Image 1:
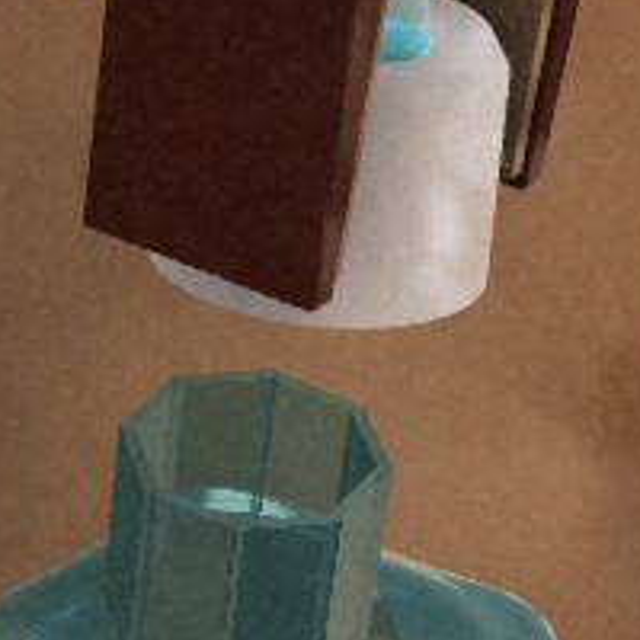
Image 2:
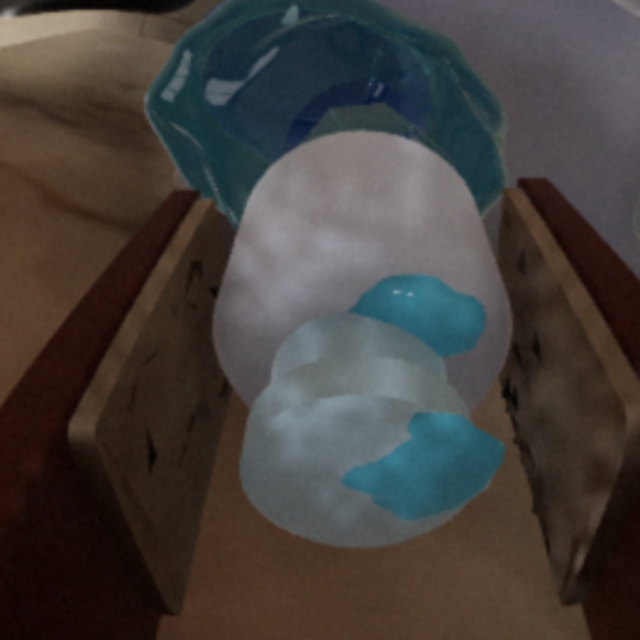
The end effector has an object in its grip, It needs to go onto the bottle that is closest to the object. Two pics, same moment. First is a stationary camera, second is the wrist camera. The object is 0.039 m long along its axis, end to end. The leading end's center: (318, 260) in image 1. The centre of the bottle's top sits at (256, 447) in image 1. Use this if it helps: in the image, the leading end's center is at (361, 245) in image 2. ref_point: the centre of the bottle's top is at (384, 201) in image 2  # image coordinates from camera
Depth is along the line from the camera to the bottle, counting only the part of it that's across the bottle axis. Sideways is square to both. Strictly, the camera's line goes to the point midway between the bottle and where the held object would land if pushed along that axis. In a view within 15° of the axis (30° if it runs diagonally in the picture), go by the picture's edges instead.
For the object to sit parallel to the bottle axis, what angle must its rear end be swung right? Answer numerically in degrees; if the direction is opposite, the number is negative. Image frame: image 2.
+12
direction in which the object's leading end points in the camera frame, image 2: [-0.03, -0.60, 0.80]
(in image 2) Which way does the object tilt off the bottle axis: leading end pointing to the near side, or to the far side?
near side
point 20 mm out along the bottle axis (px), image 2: (417, 250)
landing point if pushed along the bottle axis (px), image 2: (341, 202)
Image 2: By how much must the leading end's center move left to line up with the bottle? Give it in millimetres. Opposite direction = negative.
-5.9
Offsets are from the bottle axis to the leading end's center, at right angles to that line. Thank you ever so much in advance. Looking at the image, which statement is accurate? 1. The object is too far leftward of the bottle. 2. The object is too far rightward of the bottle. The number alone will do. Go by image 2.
1
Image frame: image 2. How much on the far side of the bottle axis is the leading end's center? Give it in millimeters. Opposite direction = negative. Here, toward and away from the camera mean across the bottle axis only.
-3.3
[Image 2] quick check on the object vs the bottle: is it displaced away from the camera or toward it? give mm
toward the camera, 3.3 mm
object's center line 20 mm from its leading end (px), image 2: (362, 343)
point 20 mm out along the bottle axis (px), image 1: (278, 269)
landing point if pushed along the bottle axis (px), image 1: (297, 415)
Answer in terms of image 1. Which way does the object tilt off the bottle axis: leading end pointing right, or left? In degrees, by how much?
1° right
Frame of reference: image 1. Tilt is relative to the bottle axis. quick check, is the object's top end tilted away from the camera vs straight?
yes
